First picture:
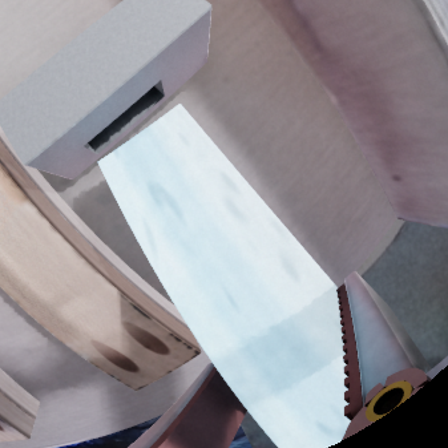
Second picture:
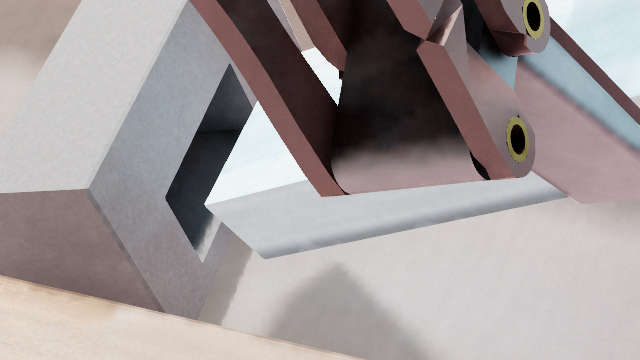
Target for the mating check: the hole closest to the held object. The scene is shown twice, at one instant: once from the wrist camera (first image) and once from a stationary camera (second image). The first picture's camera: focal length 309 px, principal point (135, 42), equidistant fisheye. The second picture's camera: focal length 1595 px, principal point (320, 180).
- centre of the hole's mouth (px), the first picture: (127, 119)
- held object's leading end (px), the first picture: (147, 142)
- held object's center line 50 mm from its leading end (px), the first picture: (210, 235)
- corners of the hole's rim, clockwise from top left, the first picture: (83, 146), (161, 79), (164, 96), (97, 154)
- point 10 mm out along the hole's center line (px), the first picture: (141, 135)
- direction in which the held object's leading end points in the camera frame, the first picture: [-0.43, -0.49, 0.76]
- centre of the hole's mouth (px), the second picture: (216, 160)
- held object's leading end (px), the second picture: (271, 158)
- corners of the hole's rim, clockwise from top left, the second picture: (229, 62), (262, 127), (202, 263), (164, 197)
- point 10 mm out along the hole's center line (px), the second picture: (254, 158)
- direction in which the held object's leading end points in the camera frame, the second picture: [-0.68, 0.17, 0.72]
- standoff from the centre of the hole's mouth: 14.4 mm
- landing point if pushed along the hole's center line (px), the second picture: (215, 161)
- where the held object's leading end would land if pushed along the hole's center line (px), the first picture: (126, 120)
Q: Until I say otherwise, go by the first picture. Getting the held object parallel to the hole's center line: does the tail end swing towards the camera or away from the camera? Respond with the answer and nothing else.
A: away
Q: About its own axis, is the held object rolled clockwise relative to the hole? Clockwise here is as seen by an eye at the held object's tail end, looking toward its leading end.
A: no
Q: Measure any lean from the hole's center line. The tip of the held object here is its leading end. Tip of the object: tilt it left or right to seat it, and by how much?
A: Left by 8.0°
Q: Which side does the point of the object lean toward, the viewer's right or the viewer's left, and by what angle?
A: The viewer's right, 8.0°
